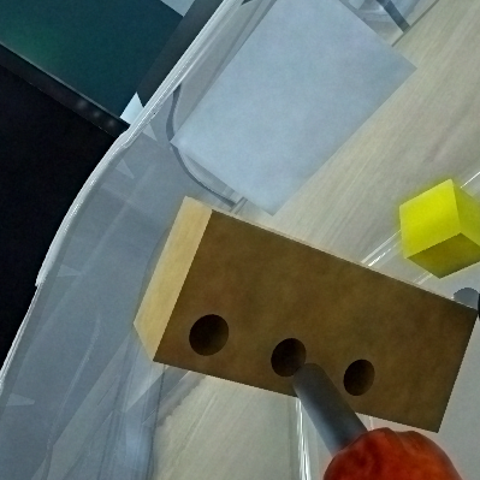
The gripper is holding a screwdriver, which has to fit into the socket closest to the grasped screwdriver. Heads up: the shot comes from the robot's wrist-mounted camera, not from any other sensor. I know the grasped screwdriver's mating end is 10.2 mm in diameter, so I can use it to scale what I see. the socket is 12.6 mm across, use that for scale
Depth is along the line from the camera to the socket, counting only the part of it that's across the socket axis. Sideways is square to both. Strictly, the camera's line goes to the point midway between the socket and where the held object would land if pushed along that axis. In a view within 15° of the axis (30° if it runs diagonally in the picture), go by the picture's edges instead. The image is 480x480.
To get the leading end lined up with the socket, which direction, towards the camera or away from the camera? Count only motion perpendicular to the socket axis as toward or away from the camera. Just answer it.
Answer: away
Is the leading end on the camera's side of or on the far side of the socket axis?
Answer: camera's side
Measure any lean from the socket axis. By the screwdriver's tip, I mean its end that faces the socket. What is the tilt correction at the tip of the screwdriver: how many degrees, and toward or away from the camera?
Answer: 9.4° toward the camera
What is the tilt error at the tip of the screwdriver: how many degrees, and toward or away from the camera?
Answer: 9.4° away from the camera
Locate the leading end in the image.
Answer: (308, 379)
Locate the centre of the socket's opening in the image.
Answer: (288, 357)
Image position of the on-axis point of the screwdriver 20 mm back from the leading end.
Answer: (330, 414)
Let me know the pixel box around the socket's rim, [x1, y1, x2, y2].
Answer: [271, 338, 306, 376]
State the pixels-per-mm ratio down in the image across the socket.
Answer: 3.2
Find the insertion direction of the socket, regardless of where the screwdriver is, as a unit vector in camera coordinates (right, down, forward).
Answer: [-0.37, -0.04, 0.93]
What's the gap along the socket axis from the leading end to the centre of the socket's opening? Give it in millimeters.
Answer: 17.0 mm
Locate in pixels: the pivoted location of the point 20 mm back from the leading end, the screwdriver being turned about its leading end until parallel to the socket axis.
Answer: (344, 414)
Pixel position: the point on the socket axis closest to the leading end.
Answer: (314, 381)
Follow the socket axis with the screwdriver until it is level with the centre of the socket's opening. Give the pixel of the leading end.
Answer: (283, 355)
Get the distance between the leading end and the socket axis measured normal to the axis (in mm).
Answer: 2.1
